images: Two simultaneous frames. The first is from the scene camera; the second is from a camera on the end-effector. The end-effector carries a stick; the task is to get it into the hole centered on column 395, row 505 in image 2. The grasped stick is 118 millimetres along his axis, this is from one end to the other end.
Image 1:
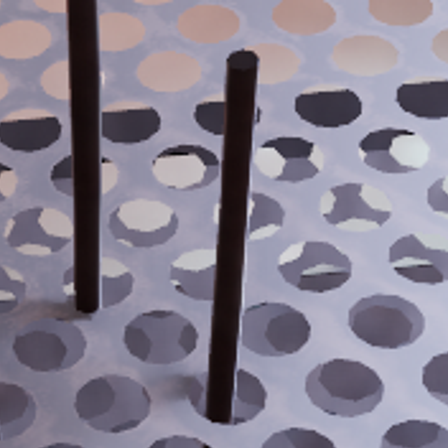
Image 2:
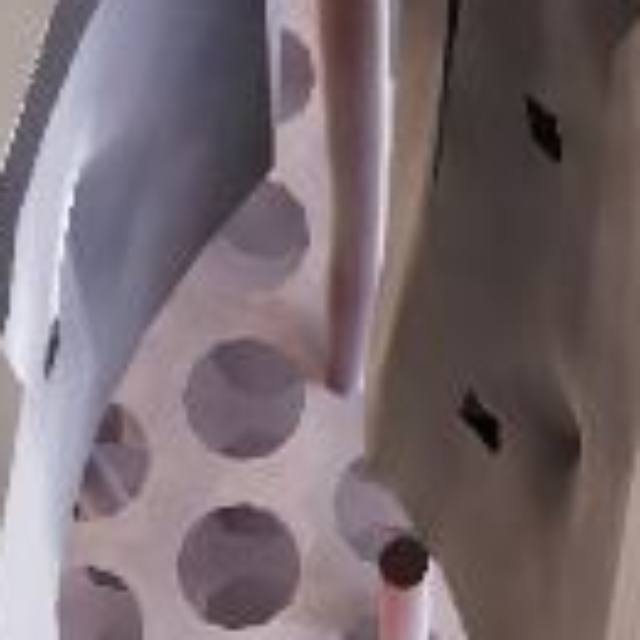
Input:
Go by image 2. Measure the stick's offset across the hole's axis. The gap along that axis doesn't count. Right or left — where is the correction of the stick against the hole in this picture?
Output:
Right
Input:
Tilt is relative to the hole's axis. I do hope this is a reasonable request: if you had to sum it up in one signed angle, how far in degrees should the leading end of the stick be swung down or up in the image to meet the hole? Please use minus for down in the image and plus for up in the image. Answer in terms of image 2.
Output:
+3°
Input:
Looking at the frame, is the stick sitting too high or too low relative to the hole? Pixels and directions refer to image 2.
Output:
Too high
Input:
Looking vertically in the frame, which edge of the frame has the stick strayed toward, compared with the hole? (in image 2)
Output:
The top edge
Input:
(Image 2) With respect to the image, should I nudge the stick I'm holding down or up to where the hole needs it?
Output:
down
